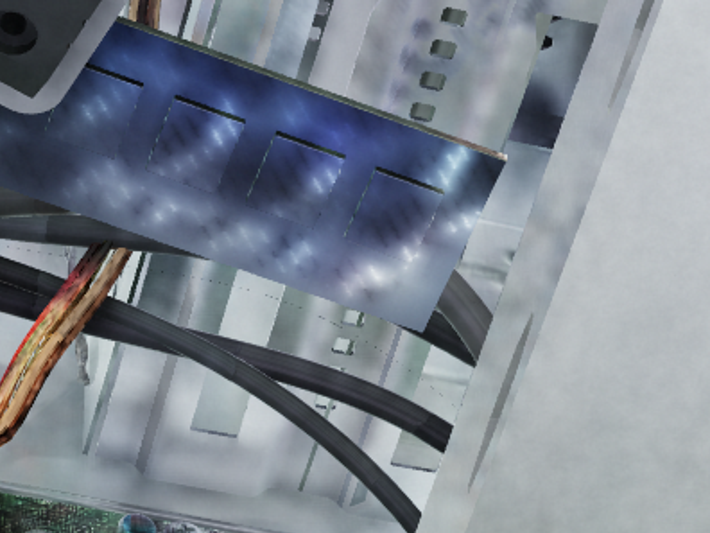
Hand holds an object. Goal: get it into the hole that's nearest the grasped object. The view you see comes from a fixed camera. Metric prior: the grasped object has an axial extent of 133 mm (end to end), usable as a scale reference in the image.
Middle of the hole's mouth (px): (499, 403)
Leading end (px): (464, 245)
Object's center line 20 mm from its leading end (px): (320, 194)
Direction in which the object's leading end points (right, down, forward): [0.93, 0.32, 0.21]
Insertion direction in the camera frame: [0.96, 0.18, 0.22]
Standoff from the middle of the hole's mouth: 9 mm
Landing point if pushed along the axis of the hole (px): (527, 258)

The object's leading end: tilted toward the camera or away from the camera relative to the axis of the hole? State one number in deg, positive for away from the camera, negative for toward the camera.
-1

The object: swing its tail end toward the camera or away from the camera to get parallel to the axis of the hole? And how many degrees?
Toward, 1°

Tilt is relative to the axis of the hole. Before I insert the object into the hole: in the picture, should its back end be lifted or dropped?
Dropped

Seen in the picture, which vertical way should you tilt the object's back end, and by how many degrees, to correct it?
Down, 8°
